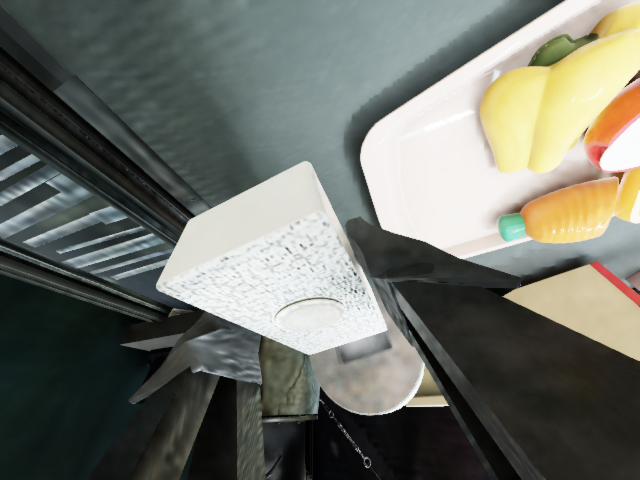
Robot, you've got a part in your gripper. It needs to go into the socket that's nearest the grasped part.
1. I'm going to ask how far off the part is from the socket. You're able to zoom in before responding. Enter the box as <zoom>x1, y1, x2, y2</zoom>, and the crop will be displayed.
<zoom>180, 150, 460, 430</zoom>
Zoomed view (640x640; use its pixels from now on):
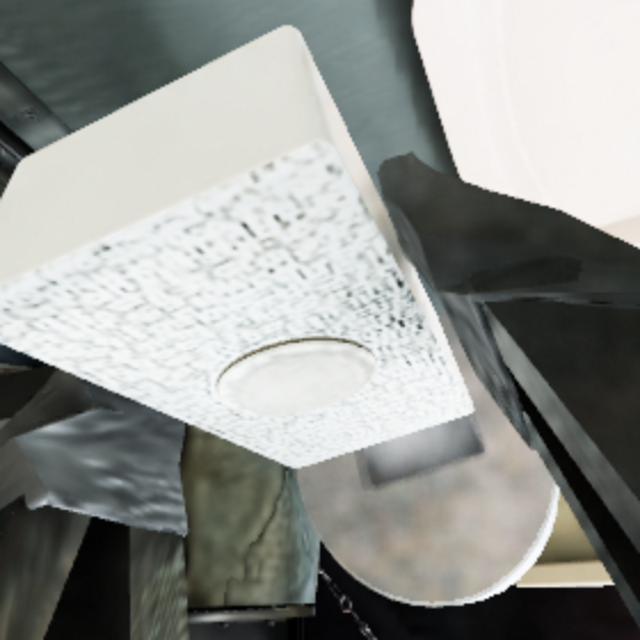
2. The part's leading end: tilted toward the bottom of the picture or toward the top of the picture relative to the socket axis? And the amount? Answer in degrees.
up, 0.4°
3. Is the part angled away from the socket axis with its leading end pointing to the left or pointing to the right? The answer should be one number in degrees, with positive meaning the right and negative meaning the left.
-0.7
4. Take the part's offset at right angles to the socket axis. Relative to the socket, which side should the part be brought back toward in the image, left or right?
Left
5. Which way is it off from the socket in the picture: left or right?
Right
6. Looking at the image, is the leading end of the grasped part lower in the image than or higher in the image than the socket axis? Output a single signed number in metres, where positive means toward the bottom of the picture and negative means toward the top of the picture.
0.0079
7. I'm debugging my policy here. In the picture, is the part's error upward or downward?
Downward
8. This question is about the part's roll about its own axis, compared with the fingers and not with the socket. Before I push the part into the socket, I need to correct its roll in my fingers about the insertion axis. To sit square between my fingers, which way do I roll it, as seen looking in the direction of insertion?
Counterclockwise
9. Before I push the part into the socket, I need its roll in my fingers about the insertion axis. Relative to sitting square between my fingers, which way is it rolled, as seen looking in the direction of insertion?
Clockwise
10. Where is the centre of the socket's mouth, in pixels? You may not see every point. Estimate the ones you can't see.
(410, 430)
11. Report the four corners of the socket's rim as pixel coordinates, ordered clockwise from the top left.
(345, 412), (453, 373), (486, 452), (362, 492)
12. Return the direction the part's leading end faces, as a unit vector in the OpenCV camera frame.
[0.39, 0.61, 0.69]
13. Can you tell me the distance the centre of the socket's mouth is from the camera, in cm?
16.0 cm
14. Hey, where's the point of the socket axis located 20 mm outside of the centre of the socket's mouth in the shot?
(392, 413)
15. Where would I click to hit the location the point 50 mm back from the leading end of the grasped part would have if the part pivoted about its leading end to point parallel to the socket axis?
(237, 258)
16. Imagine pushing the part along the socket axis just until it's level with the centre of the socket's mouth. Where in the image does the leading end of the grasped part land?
(437, 456)
